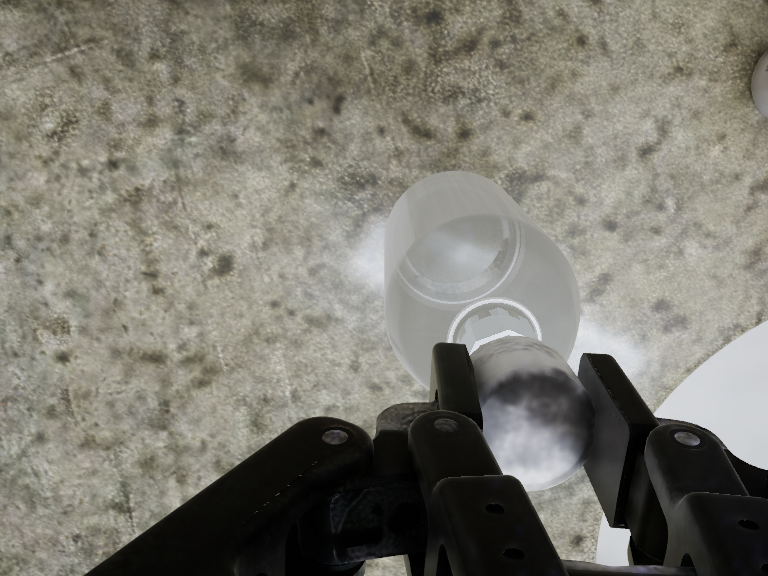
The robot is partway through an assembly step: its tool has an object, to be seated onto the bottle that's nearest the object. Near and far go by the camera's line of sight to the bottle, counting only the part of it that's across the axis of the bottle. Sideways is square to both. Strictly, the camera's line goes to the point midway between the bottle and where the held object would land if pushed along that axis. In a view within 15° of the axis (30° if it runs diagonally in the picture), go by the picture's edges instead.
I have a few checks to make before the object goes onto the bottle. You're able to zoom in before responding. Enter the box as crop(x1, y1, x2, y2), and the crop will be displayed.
crop(410, 240, 620, 450)
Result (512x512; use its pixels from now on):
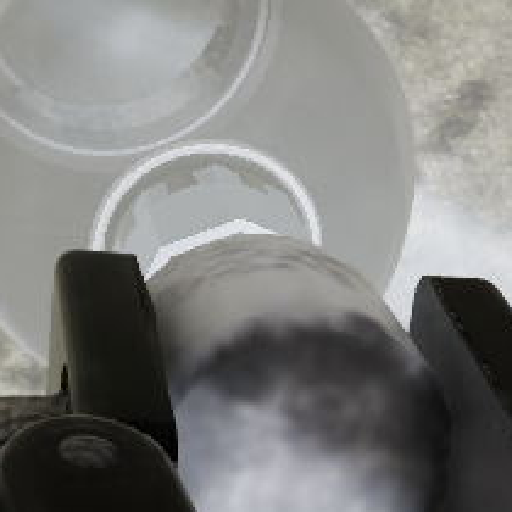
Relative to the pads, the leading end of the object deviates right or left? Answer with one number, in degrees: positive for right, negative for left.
0
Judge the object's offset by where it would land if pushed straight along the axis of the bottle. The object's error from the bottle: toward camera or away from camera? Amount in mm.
Toward camera, 3 mm.
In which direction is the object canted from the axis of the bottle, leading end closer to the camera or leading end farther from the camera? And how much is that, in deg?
Farther, 3°
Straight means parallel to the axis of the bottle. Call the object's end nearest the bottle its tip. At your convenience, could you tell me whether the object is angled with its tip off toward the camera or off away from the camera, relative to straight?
Away
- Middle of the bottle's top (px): (233, 321)
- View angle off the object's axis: 23°
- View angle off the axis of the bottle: 24°
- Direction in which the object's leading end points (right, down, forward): [0.01, -0.22, 0.97]
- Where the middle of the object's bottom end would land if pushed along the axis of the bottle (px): (224, 299)
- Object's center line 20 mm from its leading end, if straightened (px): (291, 471)
